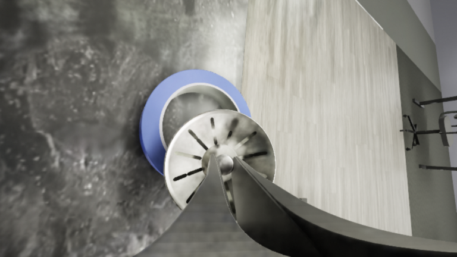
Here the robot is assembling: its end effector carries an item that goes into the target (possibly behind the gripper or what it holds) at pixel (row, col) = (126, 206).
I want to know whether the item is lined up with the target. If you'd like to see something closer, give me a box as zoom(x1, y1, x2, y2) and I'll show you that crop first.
zoom(90, 17, 330, 257)
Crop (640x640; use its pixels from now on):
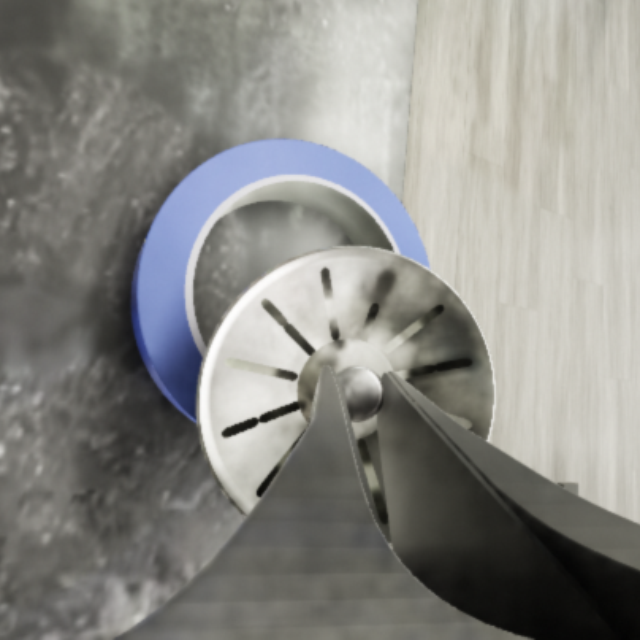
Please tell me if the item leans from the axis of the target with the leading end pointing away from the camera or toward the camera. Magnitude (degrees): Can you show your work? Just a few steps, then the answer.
Leading end at (346, 387)
10 mm back along its center line: (351, 392)
If it were straight, that would be at (362, 390)
The difference has a component of 9.7 px toward the camera
At about 3.06 px/mm, that's 9.7 / 3.06 = 3.2 mm
Its rear end leans asin(3.2 / 10) = 19° that way, so its leading end points away from the camera
Answer: 19° away
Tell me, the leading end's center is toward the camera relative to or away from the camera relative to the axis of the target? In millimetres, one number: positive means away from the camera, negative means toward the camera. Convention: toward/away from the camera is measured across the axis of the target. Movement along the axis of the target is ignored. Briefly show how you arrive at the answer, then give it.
Leading end at (346, 387), target at (311, 292)
Gap along the axis ≈ 16.1 mm
Pushed straight in, it lands at (323, 384)
Its miss has a component of 7.3 px away from the camera
Scale that way ≈ 2.71 px/mm
Offset = 7.3 / 2.71 = 2.7 mm
Answer: 2.7
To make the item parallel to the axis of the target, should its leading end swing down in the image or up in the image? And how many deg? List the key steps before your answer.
Leading end at (346, 387)
10 mm back along its center line: (351, 392)
If it were straight, that would be at (362, 390)
The difference has a component of 1.5 px down in the image
At about 3.54 px/mm, that's 1.5 / 3.54 = 0.4 mm
Its rear end leans asin(0.4 / 10) = 2° that way, so its leading end points up in the image
Answer: 2° down
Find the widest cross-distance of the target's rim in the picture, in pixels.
229
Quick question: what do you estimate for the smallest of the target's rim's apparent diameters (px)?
209
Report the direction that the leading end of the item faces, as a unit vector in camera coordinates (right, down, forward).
[-0.21, 0.05, 0.98]
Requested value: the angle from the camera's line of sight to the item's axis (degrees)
12
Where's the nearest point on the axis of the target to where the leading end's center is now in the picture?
(332, 286)
